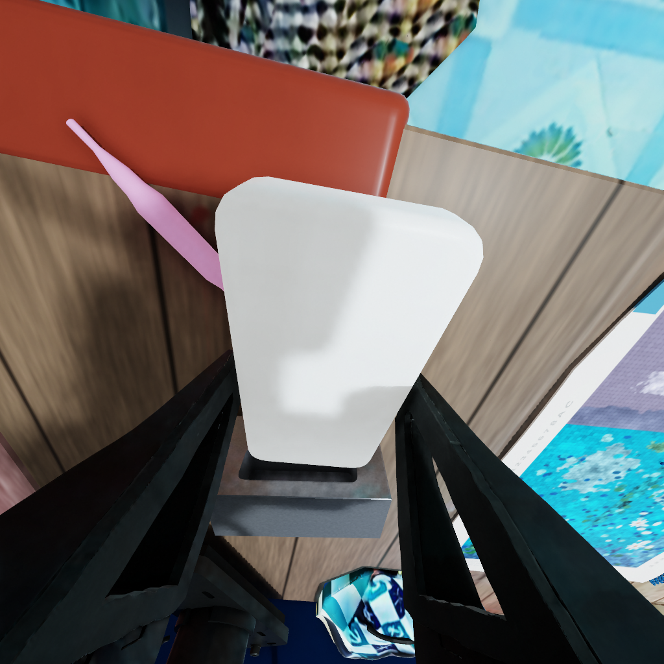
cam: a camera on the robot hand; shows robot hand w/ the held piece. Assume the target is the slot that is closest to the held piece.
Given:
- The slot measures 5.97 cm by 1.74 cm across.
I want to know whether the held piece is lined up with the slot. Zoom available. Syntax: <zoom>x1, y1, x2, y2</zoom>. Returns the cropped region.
<zoom>100, 160, 490, 550</zoom>
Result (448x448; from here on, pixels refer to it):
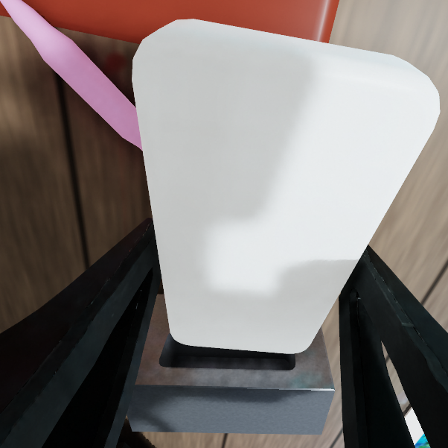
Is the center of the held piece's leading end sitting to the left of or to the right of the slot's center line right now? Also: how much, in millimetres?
Right, 5 mm
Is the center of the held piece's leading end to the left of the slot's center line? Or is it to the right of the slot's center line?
Right
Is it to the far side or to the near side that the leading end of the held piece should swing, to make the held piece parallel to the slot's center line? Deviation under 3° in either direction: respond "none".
Near side
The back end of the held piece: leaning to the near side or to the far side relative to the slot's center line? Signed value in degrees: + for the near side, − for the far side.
13
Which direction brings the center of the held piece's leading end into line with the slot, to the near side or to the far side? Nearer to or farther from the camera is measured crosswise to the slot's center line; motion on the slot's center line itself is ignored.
Near side
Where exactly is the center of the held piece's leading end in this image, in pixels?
(241, 332)
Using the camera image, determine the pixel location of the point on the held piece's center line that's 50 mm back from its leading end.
(255, 267)
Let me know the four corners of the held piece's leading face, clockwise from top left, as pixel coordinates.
(189, 311), (294, 321), (296, 355), (180, 346)
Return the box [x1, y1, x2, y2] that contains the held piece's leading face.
[180, 311, 296, 355]
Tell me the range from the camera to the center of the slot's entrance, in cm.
14.4 cm
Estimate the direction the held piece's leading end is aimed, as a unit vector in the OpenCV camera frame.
[-0.15, 0.75, 0.64]
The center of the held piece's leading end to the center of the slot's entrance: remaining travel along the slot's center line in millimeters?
8 mm
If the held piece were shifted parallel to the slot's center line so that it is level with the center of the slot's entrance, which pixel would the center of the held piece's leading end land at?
(241, 344)
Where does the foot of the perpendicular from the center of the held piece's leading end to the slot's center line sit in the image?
(229, 338)
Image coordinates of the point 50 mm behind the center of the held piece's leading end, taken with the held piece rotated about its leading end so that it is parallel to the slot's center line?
(243, 243)
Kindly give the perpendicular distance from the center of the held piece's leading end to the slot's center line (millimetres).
6 mm
